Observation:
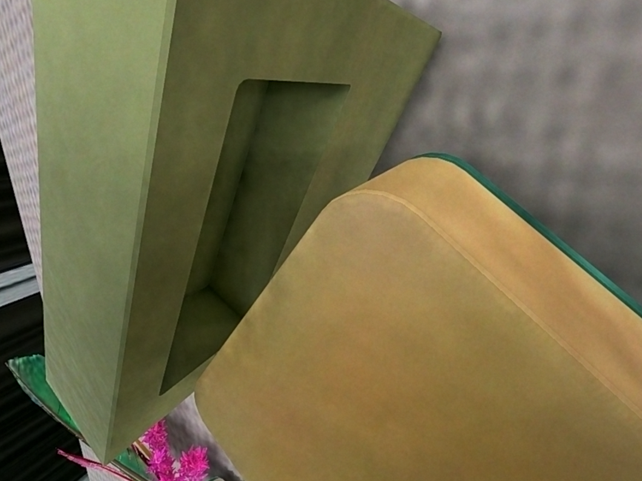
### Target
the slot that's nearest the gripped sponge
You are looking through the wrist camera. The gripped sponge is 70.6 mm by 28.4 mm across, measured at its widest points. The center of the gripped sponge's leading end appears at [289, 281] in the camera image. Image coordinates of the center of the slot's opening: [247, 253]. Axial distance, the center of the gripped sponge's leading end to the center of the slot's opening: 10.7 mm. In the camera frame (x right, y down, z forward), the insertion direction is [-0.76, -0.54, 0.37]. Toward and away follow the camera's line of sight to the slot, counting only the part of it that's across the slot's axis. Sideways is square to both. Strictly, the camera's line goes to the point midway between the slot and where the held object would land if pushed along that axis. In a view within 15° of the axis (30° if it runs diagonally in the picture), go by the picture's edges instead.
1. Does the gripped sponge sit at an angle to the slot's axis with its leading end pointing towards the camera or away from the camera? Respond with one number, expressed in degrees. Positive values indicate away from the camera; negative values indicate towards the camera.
-8

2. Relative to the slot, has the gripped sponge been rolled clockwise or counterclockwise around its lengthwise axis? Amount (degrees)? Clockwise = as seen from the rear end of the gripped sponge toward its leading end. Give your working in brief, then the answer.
Across its leading end, its midline runs from [238, 320] to [326, 253]
Matched to the slot, that would run from [239, 318] to [325, 255]
So it's rolled about 2° counterclockwise
Final answer: counterclockwise, 2 deg

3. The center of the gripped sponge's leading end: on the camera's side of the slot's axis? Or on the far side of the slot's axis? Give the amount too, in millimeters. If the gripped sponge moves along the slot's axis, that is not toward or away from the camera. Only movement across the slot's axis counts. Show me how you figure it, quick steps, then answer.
Leading end at [289, 281], slot at [247, 253]
Gap along the axis ≈ 10.7 mm
Pushed straight in, it lands at [251, 249]
Its miss has a component of 0.6 px away from the camera
Scale that way ≈ 1.91 px/mm
Offset = 0.6 / 1.91 = 0.3 mm
Final answer: far side, 0.3 mm

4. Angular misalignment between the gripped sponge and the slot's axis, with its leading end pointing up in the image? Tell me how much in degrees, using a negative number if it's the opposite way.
8
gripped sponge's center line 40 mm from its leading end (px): [452, 460]
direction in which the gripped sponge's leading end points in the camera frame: [-0.68, -0.68, 0.27]
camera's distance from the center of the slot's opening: 7.3 cm
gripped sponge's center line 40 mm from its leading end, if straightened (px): [483, 443]
